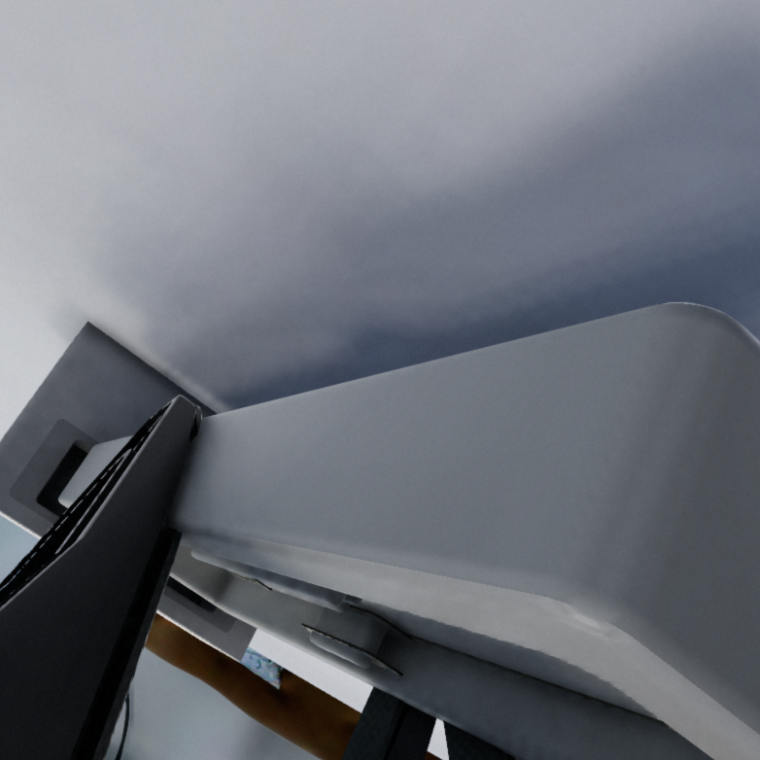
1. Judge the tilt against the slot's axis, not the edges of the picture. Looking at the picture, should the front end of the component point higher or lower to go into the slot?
lower
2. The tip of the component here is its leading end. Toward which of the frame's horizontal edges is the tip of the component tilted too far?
Toward the top edge
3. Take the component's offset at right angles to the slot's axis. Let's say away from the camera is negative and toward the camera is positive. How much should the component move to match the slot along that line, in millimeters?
+3.0 mm
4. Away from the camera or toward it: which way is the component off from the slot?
away
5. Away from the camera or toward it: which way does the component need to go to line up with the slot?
toward
